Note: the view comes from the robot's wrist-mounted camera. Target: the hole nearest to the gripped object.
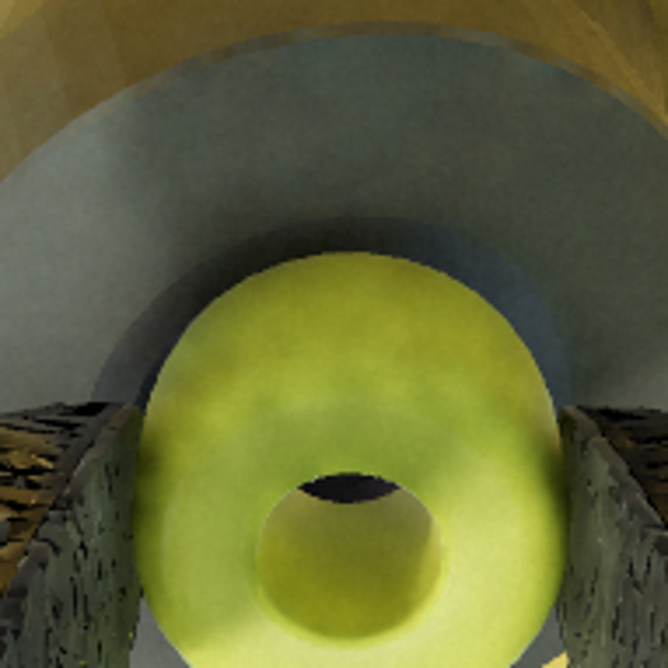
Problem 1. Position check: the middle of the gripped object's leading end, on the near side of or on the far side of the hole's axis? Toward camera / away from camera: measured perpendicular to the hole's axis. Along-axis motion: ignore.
near side
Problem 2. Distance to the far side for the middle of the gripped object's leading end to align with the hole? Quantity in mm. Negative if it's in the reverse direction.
6.5
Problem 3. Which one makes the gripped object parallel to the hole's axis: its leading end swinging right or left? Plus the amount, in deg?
left, 9°
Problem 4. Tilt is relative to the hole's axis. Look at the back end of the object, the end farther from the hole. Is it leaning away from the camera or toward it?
Toward it
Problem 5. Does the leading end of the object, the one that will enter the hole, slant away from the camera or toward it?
away
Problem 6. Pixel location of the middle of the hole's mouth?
(328, 433)
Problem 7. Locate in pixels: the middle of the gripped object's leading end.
(348, 425)
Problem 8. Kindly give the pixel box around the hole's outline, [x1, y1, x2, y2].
[126, 256, 527, 592]
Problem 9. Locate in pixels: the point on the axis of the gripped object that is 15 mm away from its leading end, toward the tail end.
(349, 528)
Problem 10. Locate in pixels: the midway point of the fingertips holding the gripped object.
(348, 466)
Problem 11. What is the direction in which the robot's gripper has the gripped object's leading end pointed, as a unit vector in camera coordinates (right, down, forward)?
[0.06, -0.46, 0.88]
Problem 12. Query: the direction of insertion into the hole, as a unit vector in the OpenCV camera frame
[-0.18, -0.60, 0.78]
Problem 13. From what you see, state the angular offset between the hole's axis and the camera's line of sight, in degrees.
38°
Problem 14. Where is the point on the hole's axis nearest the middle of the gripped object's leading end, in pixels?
(354, 499)
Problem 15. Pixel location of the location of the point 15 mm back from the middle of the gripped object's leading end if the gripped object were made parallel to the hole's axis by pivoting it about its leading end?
(402, 560)
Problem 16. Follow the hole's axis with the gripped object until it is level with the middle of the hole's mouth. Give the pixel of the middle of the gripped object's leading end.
(322, 360)
